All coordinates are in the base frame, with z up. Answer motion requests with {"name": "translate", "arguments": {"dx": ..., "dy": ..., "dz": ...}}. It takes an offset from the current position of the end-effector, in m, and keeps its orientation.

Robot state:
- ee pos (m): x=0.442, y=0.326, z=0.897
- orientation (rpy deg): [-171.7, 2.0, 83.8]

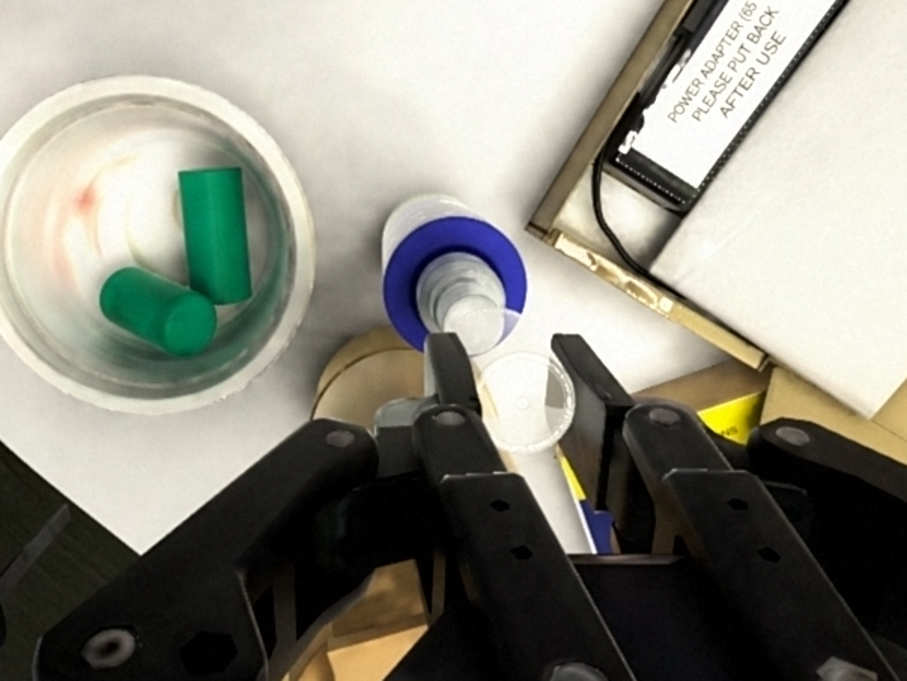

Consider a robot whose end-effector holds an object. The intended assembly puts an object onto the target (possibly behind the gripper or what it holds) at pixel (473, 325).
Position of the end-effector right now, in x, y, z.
x=0.442, y=0.326, z=0.897
